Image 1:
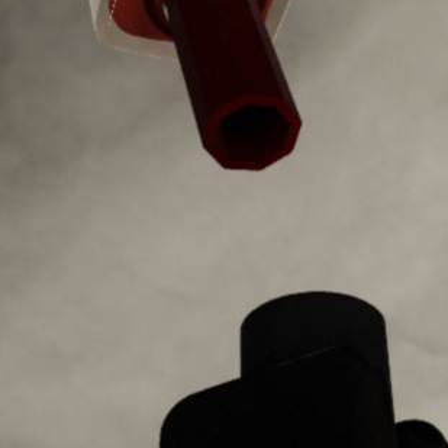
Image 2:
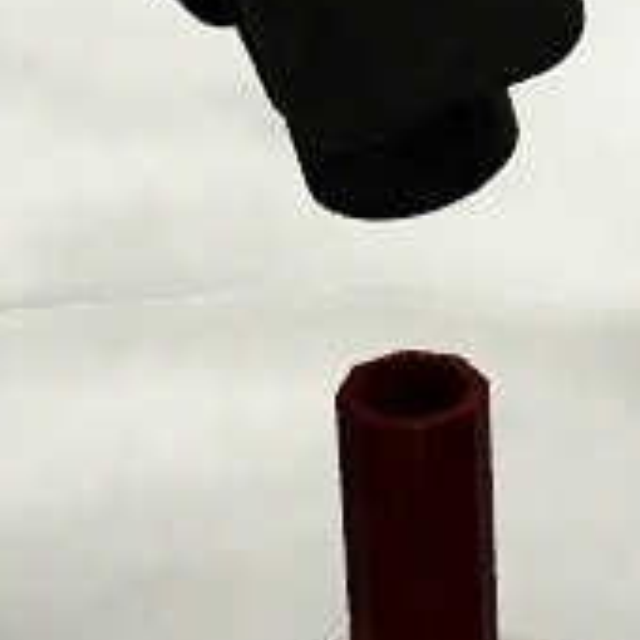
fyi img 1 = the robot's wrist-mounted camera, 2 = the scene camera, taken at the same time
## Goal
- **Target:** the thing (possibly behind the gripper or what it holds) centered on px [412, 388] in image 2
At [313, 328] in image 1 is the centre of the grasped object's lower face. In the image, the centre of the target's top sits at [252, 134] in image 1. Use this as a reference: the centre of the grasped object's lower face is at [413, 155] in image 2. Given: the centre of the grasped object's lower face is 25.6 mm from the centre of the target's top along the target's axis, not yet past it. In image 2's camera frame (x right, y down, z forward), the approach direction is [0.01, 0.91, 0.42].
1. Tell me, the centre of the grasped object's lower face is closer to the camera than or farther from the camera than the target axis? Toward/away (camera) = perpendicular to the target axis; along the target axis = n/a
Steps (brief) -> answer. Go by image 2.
Image 2: leading end at [413, 155], target at [412, 388]
Image 1: leading end at [313, 328], target at [252, 134]
Let g be the gap along the axis, d the offset away from image 2's camera, and s the offset to the right in image 2
s ≈ 1.0 mm
In image 2 it looks 17.7 mm out along the axis: 0.86 g + 0.52 d = 17.7
In image 1 it looks 23.2 mm out along the axis: 0.67 g - 0.74 d + 0.11 s = 23.2
Solving: g = 25.5 mm, d = -8.1 mm
=> closer

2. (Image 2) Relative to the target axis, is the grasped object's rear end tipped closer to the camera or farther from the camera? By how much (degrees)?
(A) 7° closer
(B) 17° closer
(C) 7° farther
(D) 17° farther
A

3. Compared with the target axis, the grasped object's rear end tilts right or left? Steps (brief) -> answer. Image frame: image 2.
Leading end at [413, 155]
10 mm back along its center line: [380, 48]
If it were straight, that would be at [407, 36]
The difference has a component of 27.8 px left
At about 13.38 px/mm, that's 27.8 / 13.38 = 2.1 mm
Its rear end leans asin(2.1 / 10) = 12° that way, so its leading end points right
=> left
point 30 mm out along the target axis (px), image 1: [311, 315]
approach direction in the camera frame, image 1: [-0.30, -0.74, 0.60]
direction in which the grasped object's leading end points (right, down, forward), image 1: [-0.09, -0.85, 0.53]
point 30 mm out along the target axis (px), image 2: [396, 59]
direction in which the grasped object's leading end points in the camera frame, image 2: [0.20, 0.82, 0.53]
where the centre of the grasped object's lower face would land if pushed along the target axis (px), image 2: [426, 440]
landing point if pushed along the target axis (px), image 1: [265, 180]

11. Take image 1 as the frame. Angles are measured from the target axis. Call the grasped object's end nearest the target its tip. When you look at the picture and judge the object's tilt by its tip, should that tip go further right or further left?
The tip should go further left.

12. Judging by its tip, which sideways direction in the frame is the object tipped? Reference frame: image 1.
Right
